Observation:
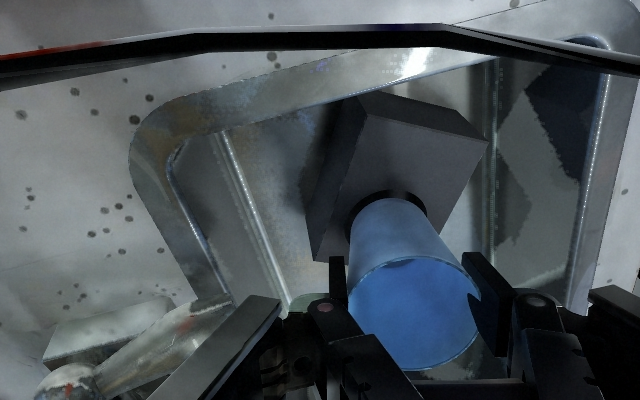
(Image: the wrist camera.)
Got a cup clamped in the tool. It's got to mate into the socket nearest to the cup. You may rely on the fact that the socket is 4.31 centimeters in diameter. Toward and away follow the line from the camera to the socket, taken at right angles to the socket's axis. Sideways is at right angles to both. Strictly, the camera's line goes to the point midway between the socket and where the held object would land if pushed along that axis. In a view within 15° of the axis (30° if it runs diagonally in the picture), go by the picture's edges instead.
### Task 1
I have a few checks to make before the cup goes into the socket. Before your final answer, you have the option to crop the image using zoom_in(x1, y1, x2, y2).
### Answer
zoom_in(270, 120, 530, 380)
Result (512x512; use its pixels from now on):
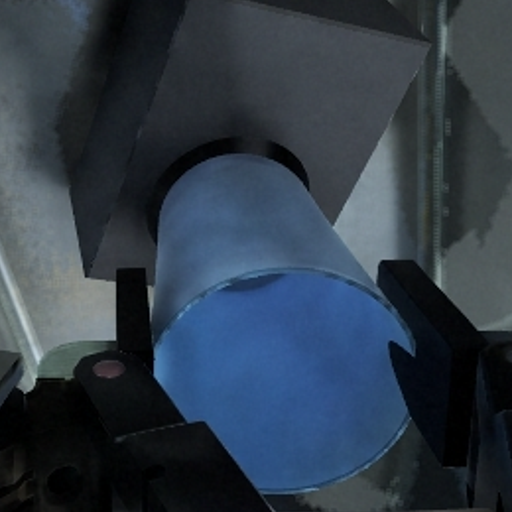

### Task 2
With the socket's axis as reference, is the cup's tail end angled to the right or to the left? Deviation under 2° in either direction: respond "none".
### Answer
Left

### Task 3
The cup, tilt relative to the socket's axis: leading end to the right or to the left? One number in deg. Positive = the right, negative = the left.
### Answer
4

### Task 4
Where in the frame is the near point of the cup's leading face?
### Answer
(208, 157)

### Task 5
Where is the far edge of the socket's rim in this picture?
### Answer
(252, 261)

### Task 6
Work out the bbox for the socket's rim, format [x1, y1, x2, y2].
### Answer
[146, 136, 309, 269]

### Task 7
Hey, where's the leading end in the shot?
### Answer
(235, 223)

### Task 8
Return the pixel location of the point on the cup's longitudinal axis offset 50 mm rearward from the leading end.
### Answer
(267, 336)

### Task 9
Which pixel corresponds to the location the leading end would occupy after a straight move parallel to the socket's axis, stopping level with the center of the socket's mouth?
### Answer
(228, 206)

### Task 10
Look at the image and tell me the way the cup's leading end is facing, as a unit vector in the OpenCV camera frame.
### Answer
[0.03, -0.37, 0.93]

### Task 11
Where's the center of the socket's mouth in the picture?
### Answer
(228, 206)

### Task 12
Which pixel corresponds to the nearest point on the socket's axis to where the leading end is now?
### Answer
(235, 223)

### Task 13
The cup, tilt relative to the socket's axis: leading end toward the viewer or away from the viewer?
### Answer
Away

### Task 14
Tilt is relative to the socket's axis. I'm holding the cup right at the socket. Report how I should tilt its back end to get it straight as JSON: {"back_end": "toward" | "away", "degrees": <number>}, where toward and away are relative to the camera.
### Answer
{"back_end": "away", "degrees": 15}
